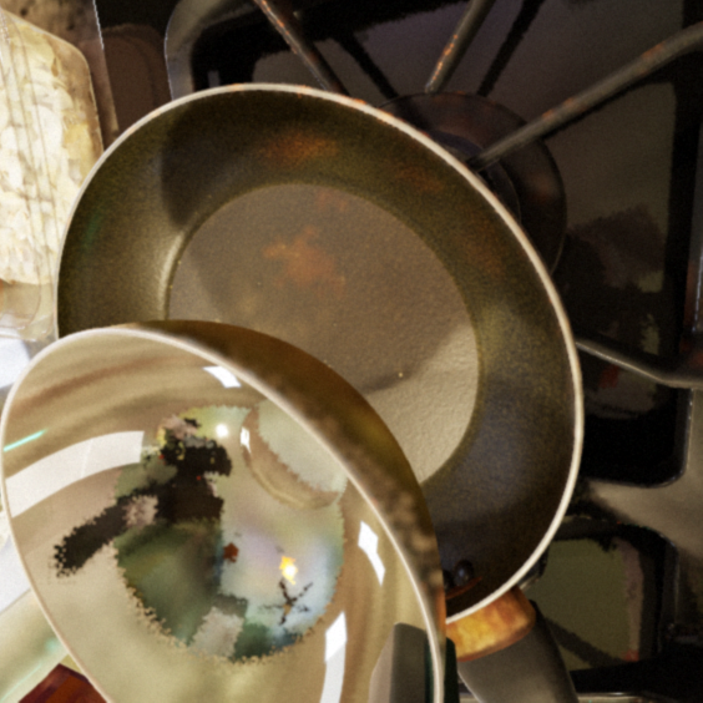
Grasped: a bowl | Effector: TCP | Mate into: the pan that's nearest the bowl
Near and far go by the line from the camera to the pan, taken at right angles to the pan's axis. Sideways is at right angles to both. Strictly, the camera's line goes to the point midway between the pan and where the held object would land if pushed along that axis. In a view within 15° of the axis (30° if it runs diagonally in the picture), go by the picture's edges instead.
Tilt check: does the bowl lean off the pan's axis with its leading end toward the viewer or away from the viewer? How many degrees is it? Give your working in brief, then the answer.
If it were straight, the bowl would be seen about 42° from end-on
It's seen about 43° from end-on
Its rear end leans 43 - 42 = 1° away from the viewer, so its leading end points toward the viewer
So: toward, 1 deg
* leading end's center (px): (292,454)
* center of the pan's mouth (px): (258,391)
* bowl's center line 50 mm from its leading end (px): (195,559)
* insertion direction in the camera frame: [0.43, -0.26, 0.87]
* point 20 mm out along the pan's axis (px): (226,417)
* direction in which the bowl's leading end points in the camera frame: [0.45, -0.25, 0.86]
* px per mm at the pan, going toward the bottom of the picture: 2.8
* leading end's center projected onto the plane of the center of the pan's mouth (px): (305,438)
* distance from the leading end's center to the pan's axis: 23.2 mm
